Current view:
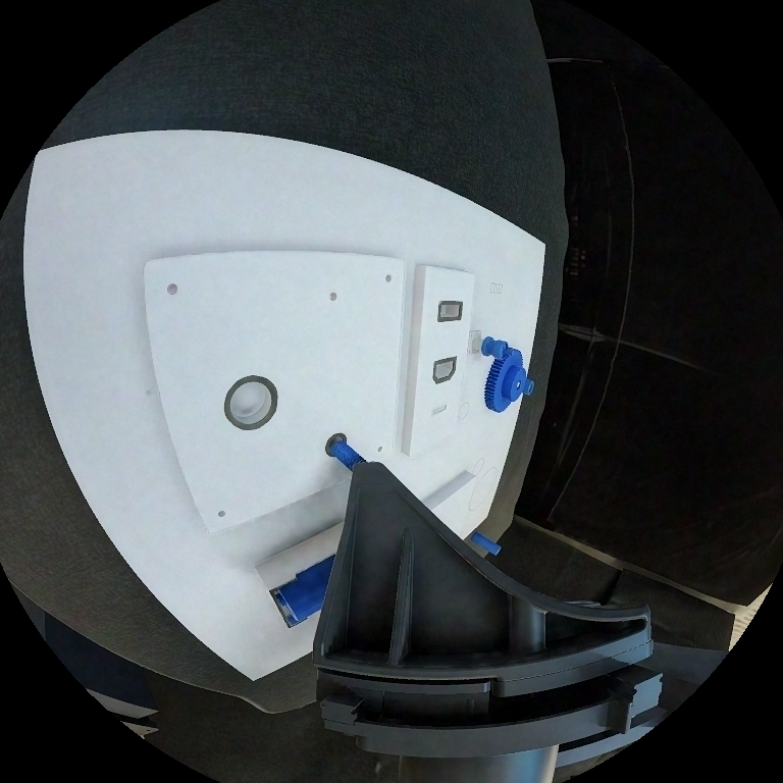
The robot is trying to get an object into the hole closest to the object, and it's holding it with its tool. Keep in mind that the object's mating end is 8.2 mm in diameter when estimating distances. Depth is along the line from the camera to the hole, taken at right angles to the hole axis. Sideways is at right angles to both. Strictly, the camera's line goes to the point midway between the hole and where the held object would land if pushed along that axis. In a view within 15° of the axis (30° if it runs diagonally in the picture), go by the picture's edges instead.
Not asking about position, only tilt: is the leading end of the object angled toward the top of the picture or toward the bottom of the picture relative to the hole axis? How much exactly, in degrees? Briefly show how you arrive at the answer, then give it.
Leading end at [337, 447]
10 mm back along its center line: [351, 459]
If it were straight, that would be at [350, 456]
The difference has a component of 1.2 px toward the bottom of the picture
At about 2.18 px/mm, that's 1.2 / 2.18 = 0.6 mm
Its back end leans asin(0.6 / 10) = 3° that way, so its leading end points toward the top of the picture
Final answer: Up, 3 degrees

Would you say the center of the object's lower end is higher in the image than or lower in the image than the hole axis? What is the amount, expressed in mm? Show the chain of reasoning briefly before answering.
Leading end at [337, 447], hole at [336, 445]
Gap along the axis ≈ 1.7 mm
Pushed straight in, it lands at [335, 445]
Its miss has a component of 0.7 px toward the bottom of the picture
Scale that way ≈ 2.07 px/mm
Offset = 0.7 / 2.07 = 0.3 mm
Final answer: Lower, 0.3 mm

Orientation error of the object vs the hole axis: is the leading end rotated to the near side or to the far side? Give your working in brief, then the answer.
If it were straight, the object would be seen about 45° from end-on
It's seen about 56° from end-on
Its back end leans 56 - 45 = 11° to the far side, so its leading end points to the near side
Final answer: Near side
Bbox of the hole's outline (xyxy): [328, 436, 343, 453]
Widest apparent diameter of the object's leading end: 17 px
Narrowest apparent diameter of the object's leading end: 10 px
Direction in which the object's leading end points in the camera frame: [-0.71, -0.45, 0.54]
